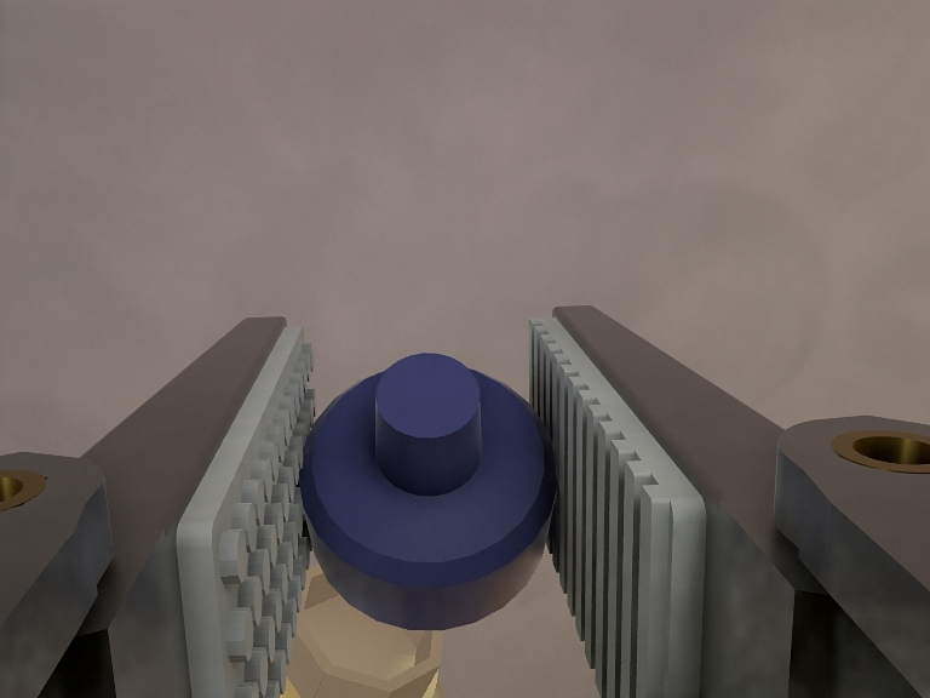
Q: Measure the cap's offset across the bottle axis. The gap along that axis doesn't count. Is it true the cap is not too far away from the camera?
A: Yes

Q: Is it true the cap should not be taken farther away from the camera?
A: No

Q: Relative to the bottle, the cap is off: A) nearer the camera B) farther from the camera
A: A

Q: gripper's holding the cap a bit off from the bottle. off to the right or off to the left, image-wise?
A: to the right

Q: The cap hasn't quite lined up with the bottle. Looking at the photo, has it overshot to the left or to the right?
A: It has overshot to the right.

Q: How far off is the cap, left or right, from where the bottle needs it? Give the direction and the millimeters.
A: 1.1 mm right

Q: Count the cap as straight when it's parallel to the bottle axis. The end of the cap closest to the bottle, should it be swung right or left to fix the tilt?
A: It should be swung left.

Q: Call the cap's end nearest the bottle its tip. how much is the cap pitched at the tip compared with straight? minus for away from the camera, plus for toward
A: -23°

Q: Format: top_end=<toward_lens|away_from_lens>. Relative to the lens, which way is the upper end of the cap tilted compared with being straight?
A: top_end=toward_lens

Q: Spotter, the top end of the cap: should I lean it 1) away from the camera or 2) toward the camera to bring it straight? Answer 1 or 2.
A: 1
